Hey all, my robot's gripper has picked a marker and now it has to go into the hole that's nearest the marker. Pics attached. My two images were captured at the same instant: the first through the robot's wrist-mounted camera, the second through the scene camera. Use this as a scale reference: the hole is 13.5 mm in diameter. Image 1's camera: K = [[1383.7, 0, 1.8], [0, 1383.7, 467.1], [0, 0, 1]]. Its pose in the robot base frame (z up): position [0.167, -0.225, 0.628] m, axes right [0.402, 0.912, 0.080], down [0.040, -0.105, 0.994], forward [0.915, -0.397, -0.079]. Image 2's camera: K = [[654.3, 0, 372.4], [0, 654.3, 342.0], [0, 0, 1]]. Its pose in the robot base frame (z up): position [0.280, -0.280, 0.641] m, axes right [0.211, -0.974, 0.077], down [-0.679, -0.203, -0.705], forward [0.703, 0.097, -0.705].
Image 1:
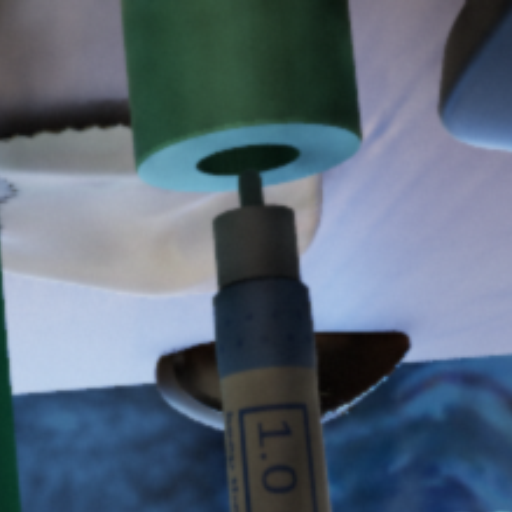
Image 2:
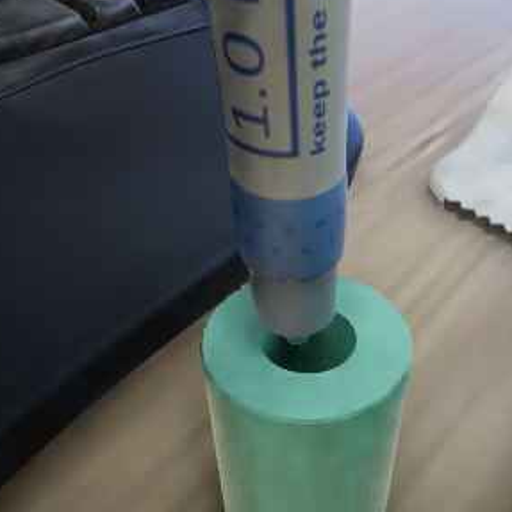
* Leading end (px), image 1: (248, 169)
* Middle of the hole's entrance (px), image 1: (247, 160)
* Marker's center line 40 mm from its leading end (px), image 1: (276, 479)
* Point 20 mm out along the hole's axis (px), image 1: (262, 312)
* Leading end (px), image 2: (297, 341)
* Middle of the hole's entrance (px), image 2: (308, 337)
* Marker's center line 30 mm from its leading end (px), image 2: (287, 139)
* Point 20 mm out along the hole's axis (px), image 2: (309, 215)
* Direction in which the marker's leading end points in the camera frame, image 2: [-0.05, 0.66, 0.75]
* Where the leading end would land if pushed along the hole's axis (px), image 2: (297, 351)
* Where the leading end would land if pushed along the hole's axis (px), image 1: (247, 153)
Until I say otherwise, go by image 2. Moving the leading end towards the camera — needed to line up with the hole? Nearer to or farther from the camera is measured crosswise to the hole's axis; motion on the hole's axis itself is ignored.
No
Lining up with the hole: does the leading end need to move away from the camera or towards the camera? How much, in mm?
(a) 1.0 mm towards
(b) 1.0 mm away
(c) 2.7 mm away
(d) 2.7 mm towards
c
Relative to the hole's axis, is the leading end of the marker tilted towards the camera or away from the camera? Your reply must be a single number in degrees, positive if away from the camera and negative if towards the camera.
+3
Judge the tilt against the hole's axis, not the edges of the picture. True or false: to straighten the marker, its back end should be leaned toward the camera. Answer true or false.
false
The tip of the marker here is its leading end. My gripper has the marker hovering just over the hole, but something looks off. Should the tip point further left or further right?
Further left.
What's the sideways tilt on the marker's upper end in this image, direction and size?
Left, 2°
